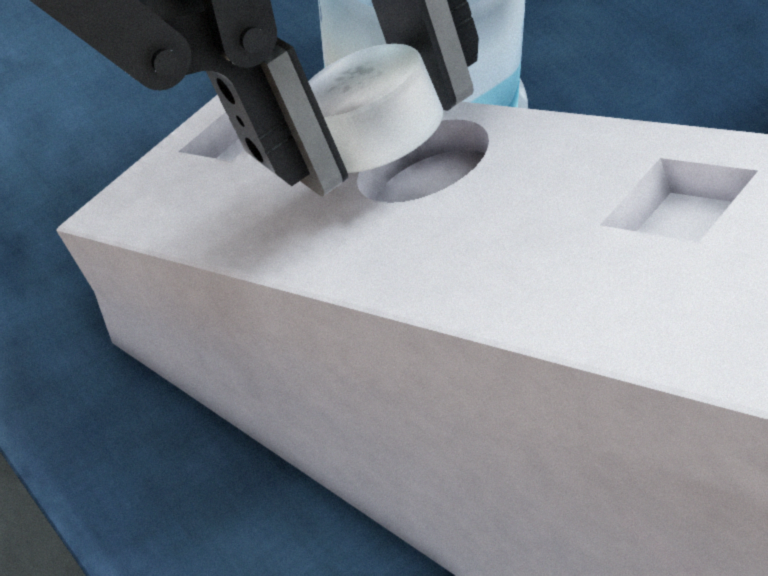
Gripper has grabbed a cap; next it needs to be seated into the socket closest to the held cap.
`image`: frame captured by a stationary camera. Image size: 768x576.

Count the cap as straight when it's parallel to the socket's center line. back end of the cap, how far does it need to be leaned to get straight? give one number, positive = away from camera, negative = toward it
-2°

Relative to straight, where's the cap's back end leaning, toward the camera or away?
It's leaning away from the camera.

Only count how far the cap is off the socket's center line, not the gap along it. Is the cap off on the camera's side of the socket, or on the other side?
the camera's side

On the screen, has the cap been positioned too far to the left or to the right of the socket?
It has been positioned too far to the left.

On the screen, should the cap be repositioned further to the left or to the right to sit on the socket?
It should be repositioned further to the right.

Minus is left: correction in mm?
6 mm
